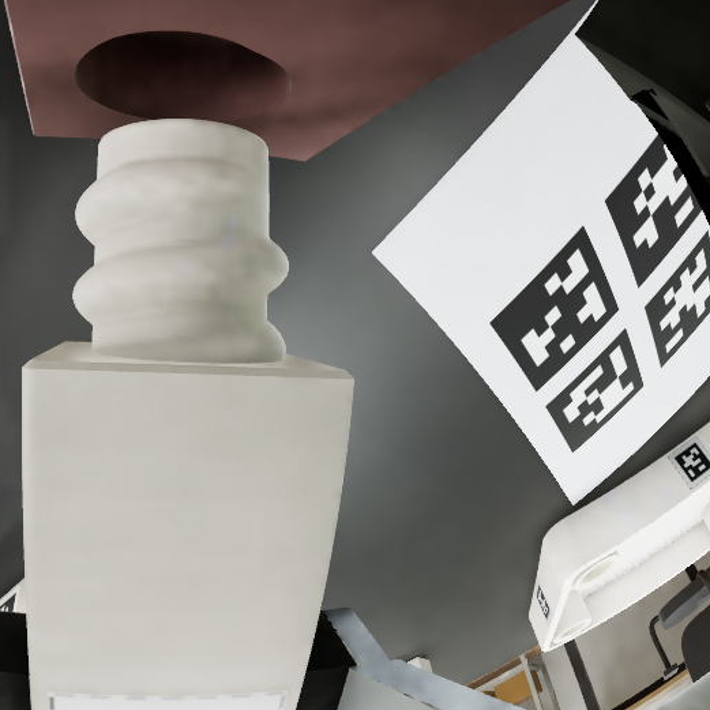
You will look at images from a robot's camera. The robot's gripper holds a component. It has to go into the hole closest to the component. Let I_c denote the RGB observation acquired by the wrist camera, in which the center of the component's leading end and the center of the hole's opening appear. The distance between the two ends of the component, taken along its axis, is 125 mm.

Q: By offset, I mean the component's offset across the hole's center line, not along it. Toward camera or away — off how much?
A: 3 mm away from the camera.
